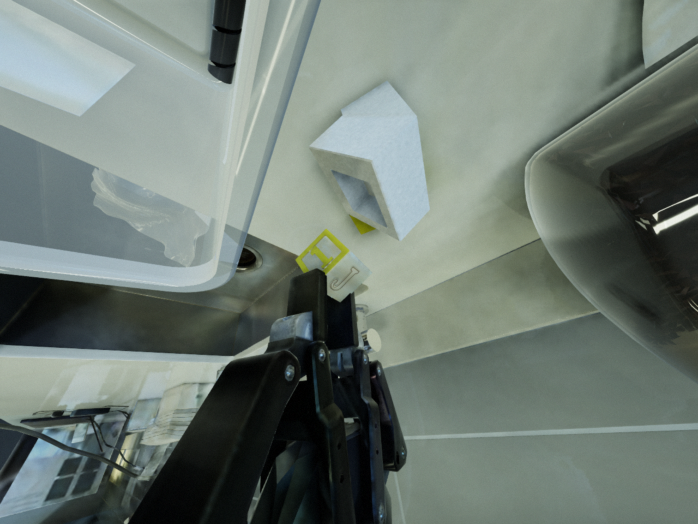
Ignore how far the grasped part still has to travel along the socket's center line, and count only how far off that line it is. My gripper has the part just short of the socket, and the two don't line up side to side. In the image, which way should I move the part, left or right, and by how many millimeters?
Left, 18.0 mm

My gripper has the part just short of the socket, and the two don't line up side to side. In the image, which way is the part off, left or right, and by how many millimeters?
Right, 18.0 mm

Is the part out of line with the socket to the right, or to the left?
right

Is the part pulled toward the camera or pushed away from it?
pushed

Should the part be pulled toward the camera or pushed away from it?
pulled

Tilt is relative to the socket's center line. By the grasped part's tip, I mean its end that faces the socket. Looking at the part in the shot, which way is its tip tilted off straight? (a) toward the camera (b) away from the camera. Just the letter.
a

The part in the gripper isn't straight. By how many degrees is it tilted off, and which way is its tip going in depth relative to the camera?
8.6°, tip toward the camera

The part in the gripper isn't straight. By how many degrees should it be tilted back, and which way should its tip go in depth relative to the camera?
8.6°, tip away from the camera
